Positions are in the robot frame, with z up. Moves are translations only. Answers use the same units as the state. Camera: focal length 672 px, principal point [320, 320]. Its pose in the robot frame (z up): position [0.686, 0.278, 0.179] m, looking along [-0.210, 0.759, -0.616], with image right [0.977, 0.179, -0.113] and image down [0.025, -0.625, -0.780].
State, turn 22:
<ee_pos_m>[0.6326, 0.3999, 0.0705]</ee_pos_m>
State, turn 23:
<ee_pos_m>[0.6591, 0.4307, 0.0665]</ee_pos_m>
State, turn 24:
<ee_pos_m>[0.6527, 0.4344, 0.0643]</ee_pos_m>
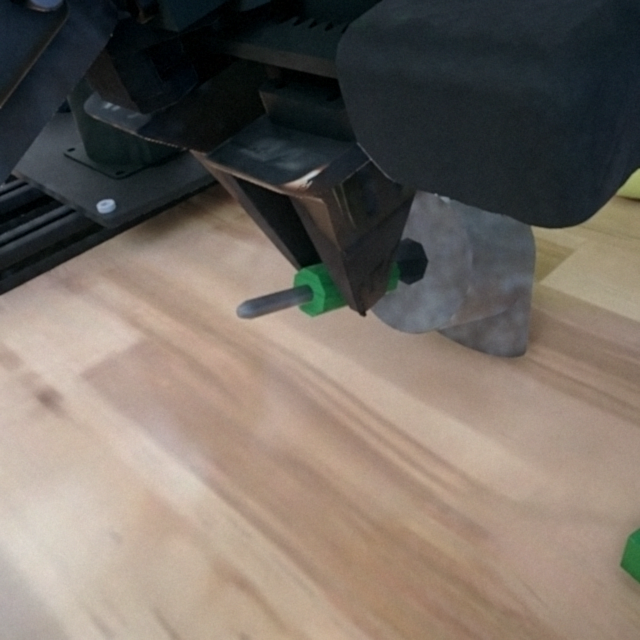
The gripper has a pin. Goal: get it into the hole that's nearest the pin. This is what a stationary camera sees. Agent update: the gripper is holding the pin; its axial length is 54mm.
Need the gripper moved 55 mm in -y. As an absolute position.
[0.6527, 0.3794, 0.0643]
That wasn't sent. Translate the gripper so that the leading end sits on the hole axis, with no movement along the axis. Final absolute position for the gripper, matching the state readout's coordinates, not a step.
[0.6495, 0.4368, 0.0648]
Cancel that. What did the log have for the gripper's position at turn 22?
[0.6326, 0.3999, 0.0705]
